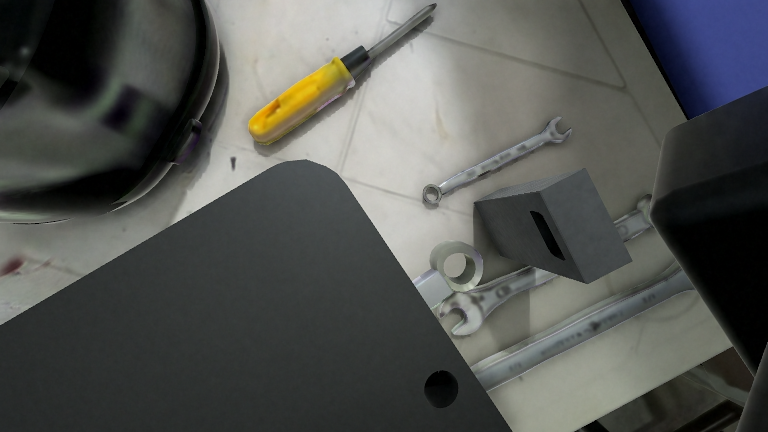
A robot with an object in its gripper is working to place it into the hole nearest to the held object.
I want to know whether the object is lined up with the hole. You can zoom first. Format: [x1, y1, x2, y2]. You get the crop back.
[370, 100, 590, 320]
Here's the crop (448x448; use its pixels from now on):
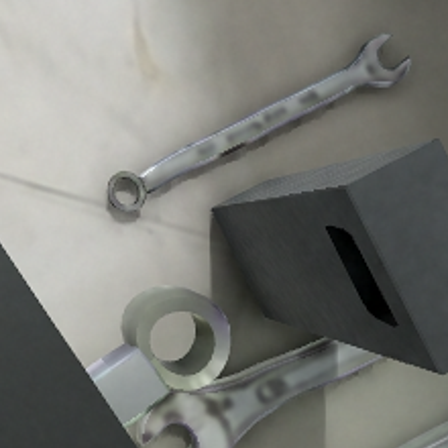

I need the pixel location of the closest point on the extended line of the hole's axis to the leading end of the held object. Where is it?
(234, 338)

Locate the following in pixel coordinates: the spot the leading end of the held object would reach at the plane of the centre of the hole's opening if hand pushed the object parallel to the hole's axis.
(341, 245)

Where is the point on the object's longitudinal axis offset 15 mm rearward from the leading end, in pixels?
(164, 345)

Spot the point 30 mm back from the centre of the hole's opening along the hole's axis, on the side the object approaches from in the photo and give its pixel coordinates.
(241, 334)

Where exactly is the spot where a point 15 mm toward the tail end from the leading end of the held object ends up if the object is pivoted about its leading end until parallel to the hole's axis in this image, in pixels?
(158, 338)

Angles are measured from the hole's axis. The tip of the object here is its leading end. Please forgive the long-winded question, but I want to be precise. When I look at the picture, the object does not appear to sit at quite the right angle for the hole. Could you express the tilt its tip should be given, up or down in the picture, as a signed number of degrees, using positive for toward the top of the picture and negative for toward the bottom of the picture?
-8°

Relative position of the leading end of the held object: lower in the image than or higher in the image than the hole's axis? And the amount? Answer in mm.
7.5 mm higher

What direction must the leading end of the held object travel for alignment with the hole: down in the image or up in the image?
Down

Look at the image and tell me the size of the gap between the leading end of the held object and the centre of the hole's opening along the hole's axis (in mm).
31.9

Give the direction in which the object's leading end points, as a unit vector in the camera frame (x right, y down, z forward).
[0.83, -0.56, 0.07]

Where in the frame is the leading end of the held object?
(217, 308)

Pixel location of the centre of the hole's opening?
(359, 274)
